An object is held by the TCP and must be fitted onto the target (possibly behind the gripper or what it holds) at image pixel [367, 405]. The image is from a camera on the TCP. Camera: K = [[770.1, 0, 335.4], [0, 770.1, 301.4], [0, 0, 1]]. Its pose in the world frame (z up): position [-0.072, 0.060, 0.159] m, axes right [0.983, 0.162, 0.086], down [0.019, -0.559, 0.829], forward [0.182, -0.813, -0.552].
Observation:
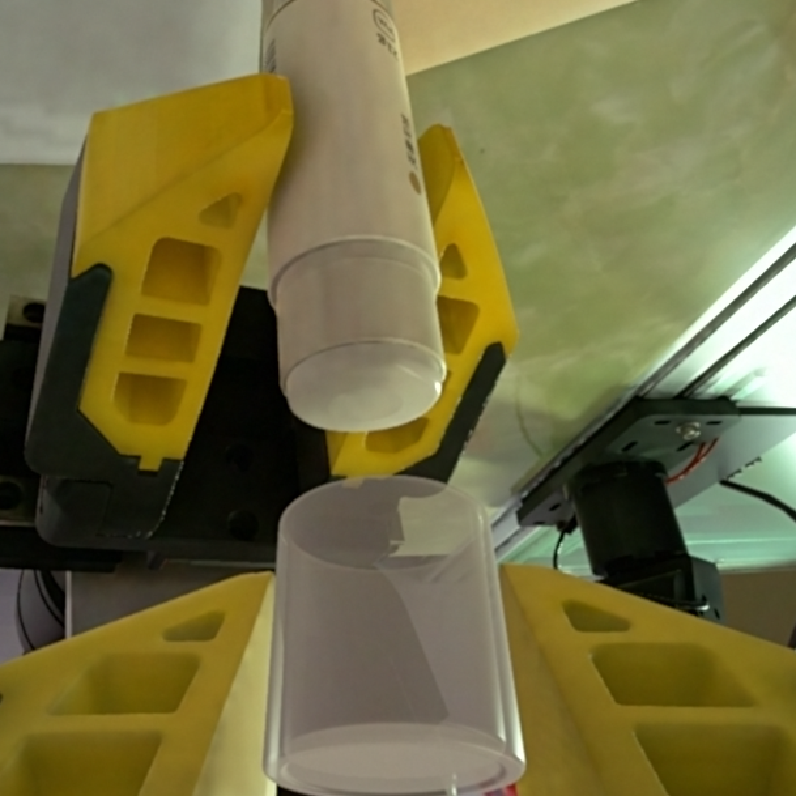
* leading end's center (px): (384, 527)
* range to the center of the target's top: 10.3 cm
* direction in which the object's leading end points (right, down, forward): [0.01, -0.73, 0.68]
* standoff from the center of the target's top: 16.2 mm
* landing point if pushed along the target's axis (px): (369, 407)
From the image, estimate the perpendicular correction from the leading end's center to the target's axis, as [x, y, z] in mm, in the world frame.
[-0.4, 0.4, 0.0]
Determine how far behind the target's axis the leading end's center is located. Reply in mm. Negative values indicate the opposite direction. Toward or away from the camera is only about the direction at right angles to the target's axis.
0.4
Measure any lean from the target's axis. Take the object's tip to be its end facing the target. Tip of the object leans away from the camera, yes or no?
Yes
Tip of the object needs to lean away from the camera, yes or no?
No
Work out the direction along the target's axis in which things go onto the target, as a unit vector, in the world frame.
[0.00, 0.00, -1.00]
